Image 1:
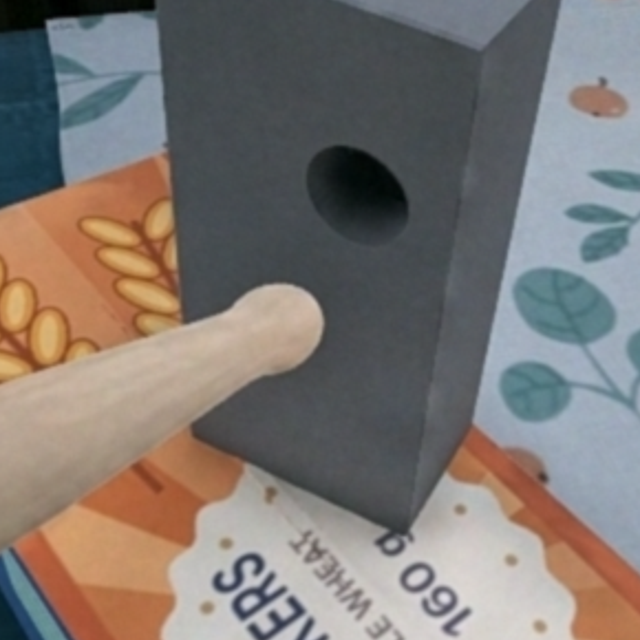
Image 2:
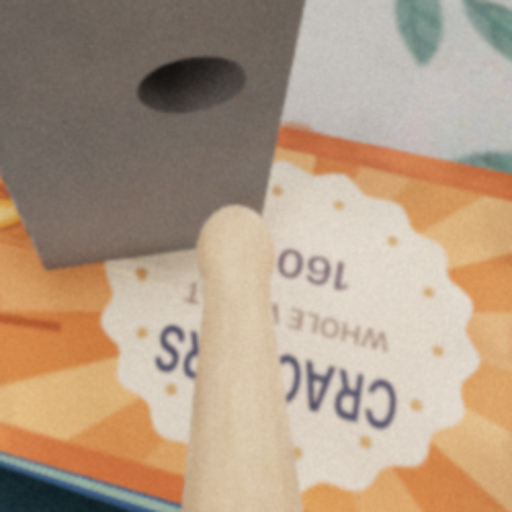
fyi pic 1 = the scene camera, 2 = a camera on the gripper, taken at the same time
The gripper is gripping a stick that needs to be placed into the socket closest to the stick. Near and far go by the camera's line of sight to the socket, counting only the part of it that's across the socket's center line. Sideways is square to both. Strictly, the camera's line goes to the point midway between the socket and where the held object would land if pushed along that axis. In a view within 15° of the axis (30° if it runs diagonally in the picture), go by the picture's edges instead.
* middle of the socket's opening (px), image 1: (356, 197)
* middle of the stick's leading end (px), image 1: (309, 311)
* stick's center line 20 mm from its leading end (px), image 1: (201, 363)
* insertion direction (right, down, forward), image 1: [0.41, -0.59, 0.70]
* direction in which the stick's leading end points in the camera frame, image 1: [0.50, -0.30, 0.81]
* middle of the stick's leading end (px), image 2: (235, 211)
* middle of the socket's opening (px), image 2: (192, 86)
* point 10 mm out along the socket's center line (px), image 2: (202, 146)
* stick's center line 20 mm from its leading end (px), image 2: (238, 337)
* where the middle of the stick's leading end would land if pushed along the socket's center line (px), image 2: (214, 100)
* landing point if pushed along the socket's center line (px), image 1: (375, 235)
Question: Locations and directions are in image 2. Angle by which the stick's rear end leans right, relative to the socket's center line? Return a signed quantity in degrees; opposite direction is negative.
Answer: -8
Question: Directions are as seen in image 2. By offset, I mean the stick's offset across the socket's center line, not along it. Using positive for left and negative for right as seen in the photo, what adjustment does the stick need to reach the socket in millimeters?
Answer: +2.9 mm
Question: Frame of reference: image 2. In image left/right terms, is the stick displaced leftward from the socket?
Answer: No
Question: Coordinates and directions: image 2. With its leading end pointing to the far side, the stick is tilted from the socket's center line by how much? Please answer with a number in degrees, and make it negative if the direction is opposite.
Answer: 17
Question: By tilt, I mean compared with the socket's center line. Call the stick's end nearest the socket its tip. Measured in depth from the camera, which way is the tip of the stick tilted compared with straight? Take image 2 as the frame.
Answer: Away from the camera
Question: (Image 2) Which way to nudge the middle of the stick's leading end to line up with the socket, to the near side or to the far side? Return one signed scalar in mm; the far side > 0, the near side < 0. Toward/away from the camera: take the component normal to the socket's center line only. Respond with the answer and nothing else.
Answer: -5.8
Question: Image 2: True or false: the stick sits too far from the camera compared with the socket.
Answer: True
